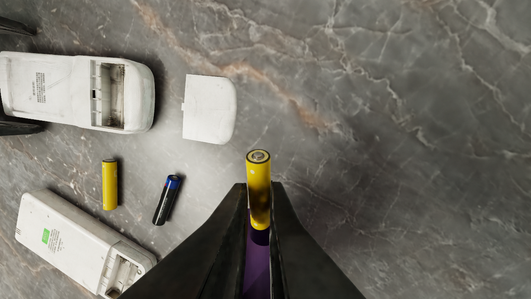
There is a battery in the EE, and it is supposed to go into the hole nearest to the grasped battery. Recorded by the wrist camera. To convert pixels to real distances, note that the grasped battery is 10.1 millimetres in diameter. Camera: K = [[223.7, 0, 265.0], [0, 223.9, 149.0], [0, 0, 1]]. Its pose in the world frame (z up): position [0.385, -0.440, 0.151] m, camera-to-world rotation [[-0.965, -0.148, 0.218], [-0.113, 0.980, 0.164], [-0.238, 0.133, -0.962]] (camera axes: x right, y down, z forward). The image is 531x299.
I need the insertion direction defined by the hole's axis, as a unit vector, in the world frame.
[0.00, 0.89, -0.46]
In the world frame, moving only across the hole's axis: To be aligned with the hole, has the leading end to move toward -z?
No
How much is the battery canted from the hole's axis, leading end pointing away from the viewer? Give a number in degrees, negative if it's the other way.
-1.5
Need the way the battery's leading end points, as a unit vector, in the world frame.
[-0.01, 0.90, -0.44]
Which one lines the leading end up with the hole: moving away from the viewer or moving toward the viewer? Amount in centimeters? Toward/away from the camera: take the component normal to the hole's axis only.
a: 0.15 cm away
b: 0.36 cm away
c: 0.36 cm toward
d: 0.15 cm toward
c
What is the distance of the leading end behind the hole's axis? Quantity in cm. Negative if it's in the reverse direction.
0.36
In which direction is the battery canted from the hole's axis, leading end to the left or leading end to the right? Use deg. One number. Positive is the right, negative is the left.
0.2
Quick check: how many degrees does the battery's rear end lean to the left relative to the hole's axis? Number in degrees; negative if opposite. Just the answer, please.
0.2
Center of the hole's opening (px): [264, 232]
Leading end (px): [260, 223]
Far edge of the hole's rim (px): [263, 219]
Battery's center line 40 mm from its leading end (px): [258, 160]
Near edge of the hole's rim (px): [264, 246]
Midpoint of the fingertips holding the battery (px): [259, 196]
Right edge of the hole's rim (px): [279, 231]
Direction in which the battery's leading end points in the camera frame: [0.01, 0.82, 0.57]
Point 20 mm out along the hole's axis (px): [263, 205]
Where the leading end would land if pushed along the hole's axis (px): [260, 226]
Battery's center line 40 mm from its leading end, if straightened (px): [258, 162]
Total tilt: 1.5°
